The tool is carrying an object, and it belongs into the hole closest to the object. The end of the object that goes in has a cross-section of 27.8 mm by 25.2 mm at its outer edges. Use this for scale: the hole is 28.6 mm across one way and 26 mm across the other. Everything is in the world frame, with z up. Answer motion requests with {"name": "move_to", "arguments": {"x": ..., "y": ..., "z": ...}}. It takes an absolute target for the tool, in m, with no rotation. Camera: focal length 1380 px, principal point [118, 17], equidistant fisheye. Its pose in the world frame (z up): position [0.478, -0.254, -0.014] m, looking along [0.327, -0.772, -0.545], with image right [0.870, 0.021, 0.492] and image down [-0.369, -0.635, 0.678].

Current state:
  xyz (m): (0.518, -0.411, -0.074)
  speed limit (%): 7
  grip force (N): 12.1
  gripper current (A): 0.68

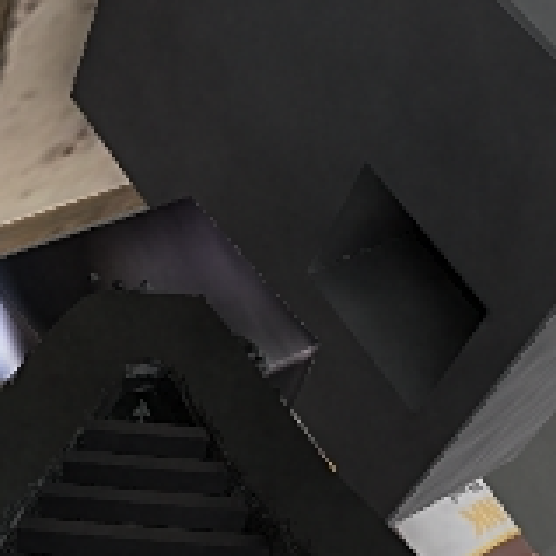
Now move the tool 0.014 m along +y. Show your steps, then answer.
Now at (0.518, -0.411, -0.074)
Move by (0.000, 0.014, 0.000)
x: 0.518 + 0.000 = 0.518
y: -0.411 + 0.014 = -0.397
z: -0.074 + 0.000 = -0.074
Final answer: {"name": "move_to", "arguments": {"x": 0.518, "y": -0.397, "z": -0.074}}
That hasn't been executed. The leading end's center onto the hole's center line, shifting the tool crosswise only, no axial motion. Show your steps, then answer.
Now at (0.518, -0.411, -0.074)
Move by (-0.001, -0.004, 0.002)
x: 0.518 - 0.001 = 0.517
y: -0.411 - 0.004 = -0.415
z: -0.074 + 0.002 = -0.072
Final answer: {"name": "move_to", "arguments": {"x": 0.517, "y": -0.415, "z": -0.072}}
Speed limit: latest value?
7%
